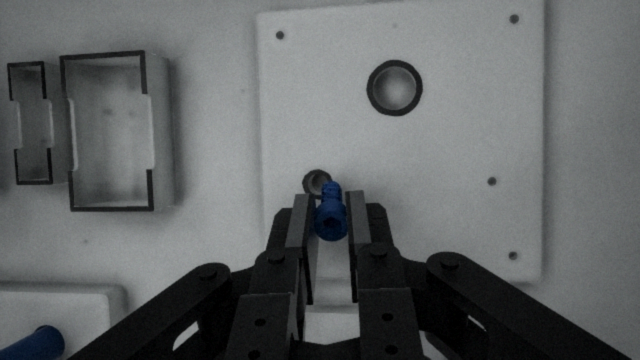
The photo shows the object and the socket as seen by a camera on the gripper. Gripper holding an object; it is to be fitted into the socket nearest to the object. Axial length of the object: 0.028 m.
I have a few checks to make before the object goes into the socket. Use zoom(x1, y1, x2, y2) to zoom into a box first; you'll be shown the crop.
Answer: zoom(280, 140, 380, 240)
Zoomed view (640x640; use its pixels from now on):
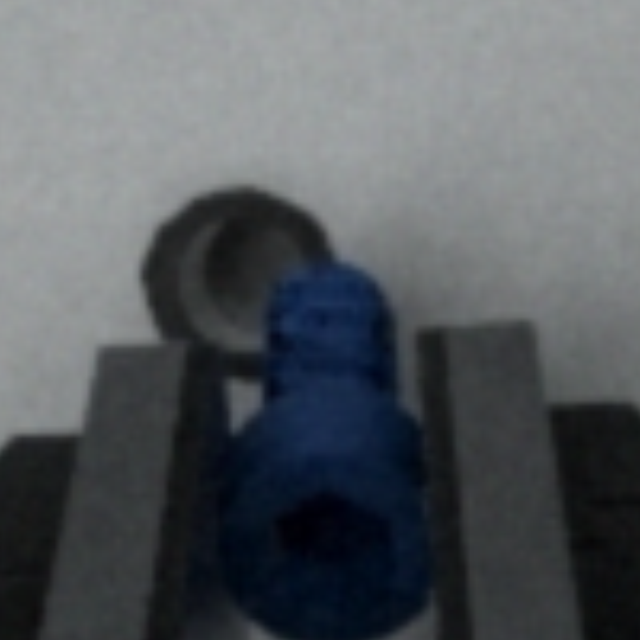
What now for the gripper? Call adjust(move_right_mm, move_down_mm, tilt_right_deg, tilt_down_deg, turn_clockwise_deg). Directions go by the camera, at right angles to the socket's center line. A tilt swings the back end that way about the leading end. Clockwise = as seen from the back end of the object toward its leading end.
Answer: adjust(-6.2, -1.8, -7, -20, 0)
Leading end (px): (329, 319)
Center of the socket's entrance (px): (242, 285)
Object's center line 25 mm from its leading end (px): (327, 521)
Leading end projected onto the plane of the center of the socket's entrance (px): (337, 314)
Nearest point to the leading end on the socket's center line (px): (232, 290)
